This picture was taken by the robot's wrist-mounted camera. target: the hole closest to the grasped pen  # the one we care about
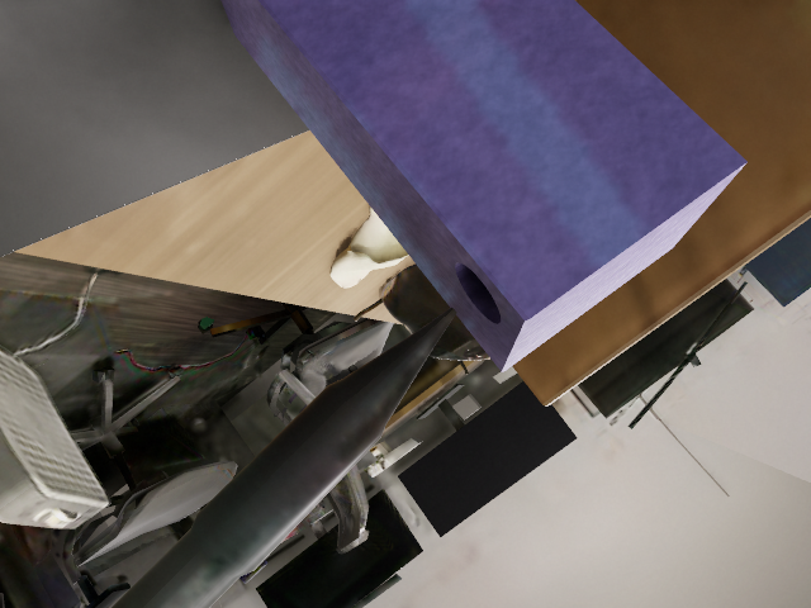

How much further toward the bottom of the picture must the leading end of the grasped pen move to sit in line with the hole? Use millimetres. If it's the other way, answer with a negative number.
0.0
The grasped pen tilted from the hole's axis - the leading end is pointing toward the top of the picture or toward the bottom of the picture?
up
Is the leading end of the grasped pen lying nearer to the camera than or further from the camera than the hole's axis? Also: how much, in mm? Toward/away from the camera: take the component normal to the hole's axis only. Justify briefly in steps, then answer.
Leading end at x=454, y=310, hole at x=477, y=293
Gap along the axis ≈ 2.8 mm
Pushed straight in, it lands at x=469, y=299
Its miss has a component of 10.5 px further from the camera
Scale that way ≈ 1.78 px/mm
Offset = 10.5 / 1.78 = 5.9 mm
Final answer: 5.9 mm further
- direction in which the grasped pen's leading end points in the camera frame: [0.70, -0.70, 0.15]
